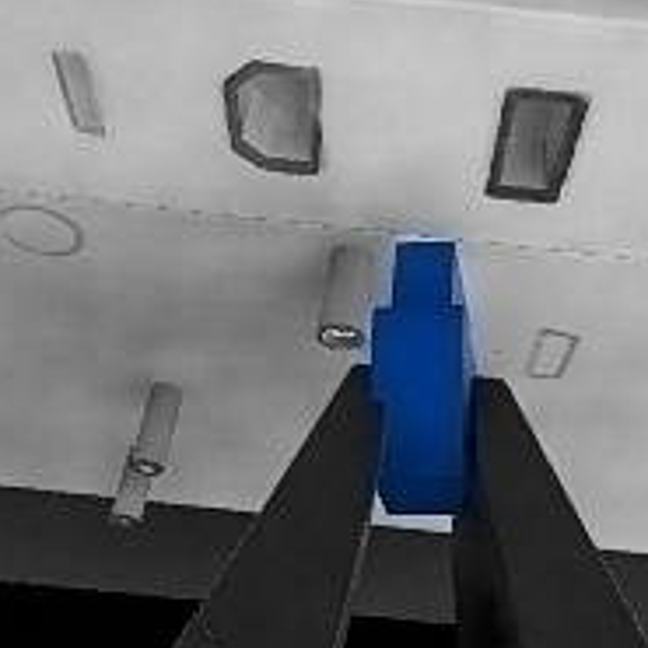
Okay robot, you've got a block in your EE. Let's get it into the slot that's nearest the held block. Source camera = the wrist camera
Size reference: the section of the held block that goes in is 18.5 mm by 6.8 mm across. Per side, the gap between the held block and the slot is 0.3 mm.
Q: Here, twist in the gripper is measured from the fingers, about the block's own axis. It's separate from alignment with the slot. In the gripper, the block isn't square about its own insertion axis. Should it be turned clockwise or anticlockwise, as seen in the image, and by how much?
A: clockwise, 15°

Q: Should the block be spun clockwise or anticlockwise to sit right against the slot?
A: clockwise

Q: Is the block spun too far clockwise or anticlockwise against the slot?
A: anticlockwise

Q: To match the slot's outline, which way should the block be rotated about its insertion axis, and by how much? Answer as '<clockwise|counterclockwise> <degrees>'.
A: clockwise 13

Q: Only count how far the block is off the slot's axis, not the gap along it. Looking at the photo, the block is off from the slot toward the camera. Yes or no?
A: Yes

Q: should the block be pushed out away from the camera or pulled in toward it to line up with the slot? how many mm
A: pushed out away from the camera, 3.0 mm

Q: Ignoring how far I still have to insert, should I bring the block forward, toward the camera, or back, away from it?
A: I should bring it back.

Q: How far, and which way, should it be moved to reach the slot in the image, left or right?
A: 12.4 mm right
